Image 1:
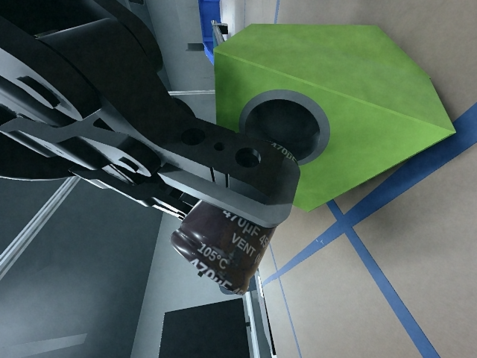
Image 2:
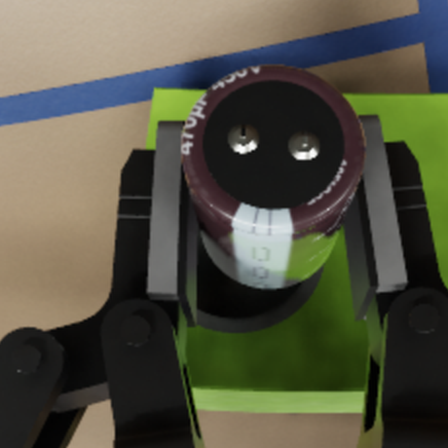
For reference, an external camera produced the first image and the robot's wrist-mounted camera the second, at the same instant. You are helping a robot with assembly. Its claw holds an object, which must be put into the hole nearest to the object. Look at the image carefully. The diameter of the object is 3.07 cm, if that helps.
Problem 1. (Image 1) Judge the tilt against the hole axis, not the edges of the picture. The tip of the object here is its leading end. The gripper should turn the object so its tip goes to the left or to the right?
So the tip goes to the left.
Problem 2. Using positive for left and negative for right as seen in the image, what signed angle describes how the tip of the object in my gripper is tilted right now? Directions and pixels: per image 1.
-7°
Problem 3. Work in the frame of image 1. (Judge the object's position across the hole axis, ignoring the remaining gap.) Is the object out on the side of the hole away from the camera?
Yes
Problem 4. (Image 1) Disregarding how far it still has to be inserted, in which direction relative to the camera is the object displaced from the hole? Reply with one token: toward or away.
away
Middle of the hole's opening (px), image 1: (278, 136)
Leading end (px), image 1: (269, 164)
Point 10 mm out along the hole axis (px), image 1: (272, 150)
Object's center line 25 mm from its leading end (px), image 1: (243, 205)
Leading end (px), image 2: (268, 225)
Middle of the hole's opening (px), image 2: (236, 248)
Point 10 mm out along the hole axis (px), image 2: (234, 233)
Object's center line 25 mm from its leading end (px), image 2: (270, 191)
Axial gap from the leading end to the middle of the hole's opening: 11.9 mm
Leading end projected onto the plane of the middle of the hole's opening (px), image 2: (268, 243)
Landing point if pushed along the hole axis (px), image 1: (276, 148)
